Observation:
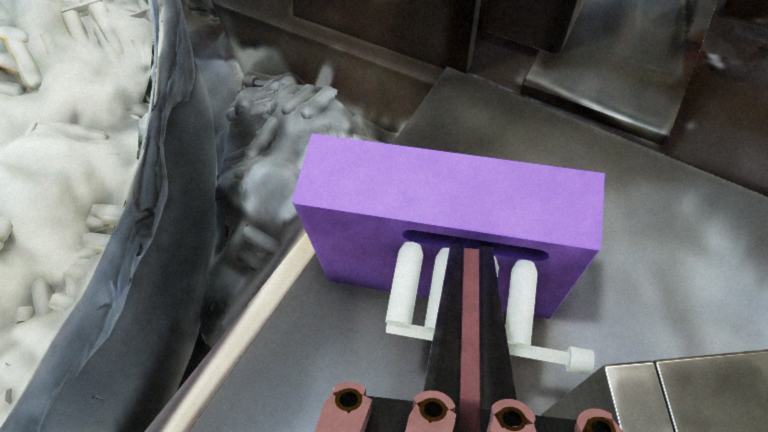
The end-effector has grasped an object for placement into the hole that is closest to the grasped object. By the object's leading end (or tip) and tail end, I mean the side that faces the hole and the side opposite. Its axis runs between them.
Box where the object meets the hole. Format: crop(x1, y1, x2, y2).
crop(350, 40, 640, 330)
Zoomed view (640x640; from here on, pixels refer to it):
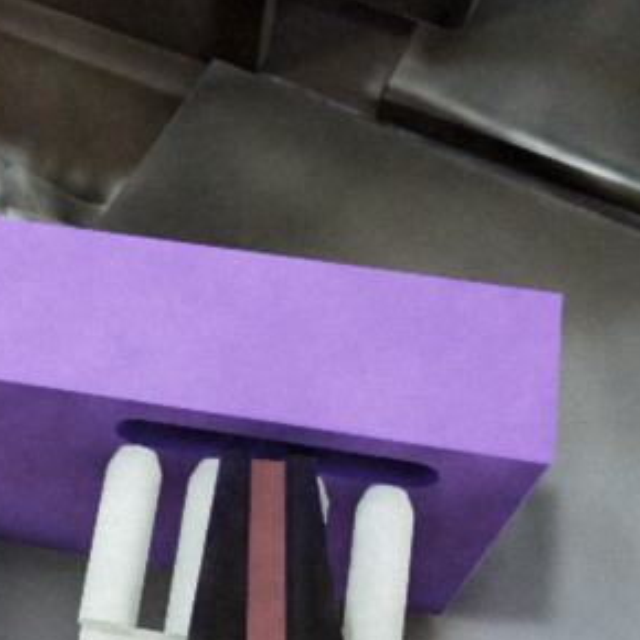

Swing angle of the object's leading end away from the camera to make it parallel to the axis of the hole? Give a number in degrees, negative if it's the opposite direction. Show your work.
If it were straight, the object would be seen about 68° from end-on
It's seen about 71° from end-on
Its tail end leans 71 - 68 = 3° further from the camera, so its leading end points nearer to the camera
Answer: 3

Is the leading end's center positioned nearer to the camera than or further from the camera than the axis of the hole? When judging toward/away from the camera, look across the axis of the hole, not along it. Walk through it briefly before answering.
Leading end at (260, 472), hole at (273, 453)
Gap along the axis ≈ 0.6 mm
Pushed straight in, it lands at (261, 468)
Its miss has a component of 16.5 px further from the camera
Scale that way ≈ 2.49 px/mm
Offset = 16.5 / 2.49 = 6.6 mm
Answer: further

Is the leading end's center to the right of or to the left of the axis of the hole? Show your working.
Leading end at (260, 472), hole at (273, 453)
Gap along the axis ≈ 0.6 mm
Pushed straight in, it lands at (261, 468)
Its miss has a component of 10.0 px to the left
Scale that way ≈ 6.57 px/mm
Offset = 10.0 / 6.57 = 1.5 mm
Answer: left

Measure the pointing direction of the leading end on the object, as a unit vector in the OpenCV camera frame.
[0.19, -0.91, 0.36]

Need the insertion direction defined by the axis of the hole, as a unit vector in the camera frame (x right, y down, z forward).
[0.20, -0.89, 0.41]

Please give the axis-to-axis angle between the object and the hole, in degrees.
3

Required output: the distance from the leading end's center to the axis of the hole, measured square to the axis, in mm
6.8
